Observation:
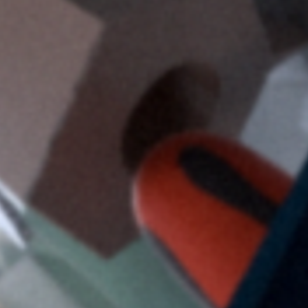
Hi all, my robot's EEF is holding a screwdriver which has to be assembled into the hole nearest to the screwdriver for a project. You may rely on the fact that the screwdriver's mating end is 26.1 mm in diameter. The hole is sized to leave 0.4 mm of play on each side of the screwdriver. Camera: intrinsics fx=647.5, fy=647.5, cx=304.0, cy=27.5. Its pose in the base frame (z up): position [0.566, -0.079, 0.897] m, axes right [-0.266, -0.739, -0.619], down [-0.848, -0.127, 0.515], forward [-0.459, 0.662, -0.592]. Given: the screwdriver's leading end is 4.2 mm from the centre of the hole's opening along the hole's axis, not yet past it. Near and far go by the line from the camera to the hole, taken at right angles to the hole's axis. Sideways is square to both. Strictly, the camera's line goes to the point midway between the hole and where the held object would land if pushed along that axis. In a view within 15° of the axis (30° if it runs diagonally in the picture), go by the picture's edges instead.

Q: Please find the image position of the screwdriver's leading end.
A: [161, 163]
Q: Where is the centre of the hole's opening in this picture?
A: [173, 119]
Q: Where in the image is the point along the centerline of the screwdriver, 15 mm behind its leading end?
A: [211, 205]
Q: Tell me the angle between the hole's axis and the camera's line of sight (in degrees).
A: 57
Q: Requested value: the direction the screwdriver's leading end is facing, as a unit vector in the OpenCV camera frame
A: [-0.73, -0.40, 0.55]
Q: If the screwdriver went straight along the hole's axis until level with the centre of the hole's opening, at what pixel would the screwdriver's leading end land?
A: [147, 152]
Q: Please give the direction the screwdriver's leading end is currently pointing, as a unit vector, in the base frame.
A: [0.28, 0.96, -0.08]
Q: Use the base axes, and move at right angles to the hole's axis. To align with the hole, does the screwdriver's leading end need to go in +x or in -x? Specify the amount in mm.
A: 2.8 mm +x
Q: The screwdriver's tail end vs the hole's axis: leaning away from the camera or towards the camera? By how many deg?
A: 5° towards
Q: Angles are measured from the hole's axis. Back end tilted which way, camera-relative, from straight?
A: Toward the camera.
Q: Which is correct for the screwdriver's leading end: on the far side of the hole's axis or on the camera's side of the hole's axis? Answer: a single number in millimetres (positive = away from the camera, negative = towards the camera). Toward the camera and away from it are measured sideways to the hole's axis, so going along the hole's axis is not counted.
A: -0.6
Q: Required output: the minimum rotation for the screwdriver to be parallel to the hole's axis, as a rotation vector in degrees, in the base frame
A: [4, -2, -4]
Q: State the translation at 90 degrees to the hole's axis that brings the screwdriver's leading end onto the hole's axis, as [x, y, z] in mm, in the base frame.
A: [2.8, -1.0, -7.8]
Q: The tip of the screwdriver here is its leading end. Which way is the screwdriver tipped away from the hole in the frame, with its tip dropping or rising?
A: rising
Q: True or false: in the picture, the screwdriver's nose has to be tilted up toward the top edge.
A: False
